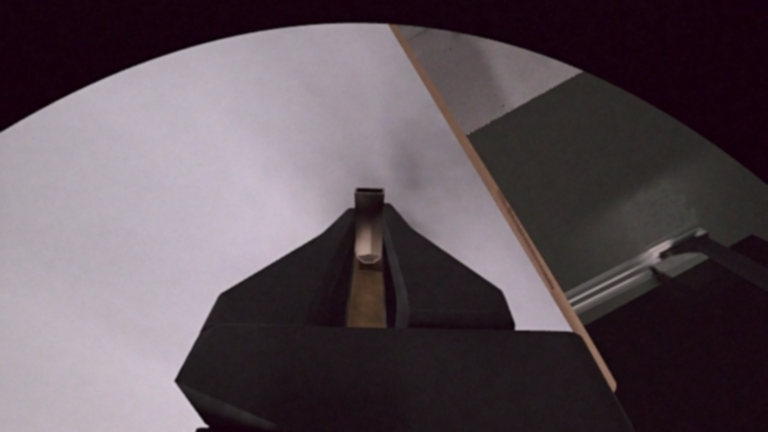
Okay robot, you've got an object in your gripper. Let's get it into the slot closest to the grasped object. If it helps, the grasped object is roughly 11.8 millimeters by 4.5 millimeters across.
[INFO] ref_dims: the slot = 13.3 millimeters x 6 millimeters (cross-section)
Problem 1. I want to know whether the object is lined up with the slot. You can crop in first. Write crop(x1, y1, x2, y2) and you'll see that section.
crop(300, 180, 430, 310)
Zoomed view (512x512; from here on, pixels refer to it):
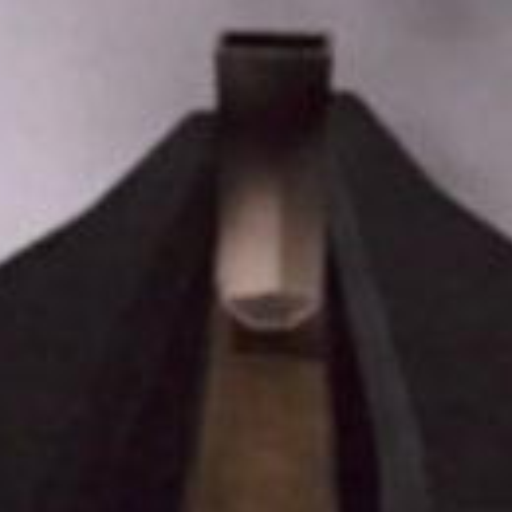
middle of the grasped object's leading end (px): [271, 314]
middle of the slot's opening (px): [286, 336]
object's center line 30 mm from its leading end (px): [273, 103]
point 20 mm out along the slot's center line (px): [315, 245]
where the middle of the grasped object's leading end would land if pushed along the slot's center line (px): [264, 336]
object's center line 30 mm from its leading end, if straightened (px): [316, 160]
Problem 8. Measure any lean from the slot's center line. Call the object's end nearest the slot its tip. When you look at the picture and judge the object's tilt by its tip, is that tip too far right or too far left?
The tip is too far right.
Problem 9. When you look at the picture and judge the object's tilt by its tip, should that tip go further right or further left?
The tip should go further left.
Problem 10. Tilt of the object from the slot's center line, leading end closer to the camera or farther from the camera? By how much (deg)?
closer, 13°
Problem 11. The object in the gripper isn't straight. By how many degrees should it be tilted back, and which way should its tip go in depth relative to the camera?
13°, tip away from the camera
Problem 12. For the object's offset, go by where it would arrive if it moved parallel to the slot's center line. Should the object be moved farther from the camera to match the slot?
Yes
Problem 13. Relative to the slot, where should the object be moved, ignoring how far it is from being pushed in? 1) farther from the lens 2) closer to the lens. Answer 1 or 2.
1
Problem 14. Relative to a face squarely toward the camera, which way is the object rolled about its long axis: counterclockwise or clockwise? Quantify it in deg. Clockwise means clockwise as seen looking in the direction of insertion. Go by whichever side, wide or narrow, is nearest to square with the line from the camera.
clockwise, 1°
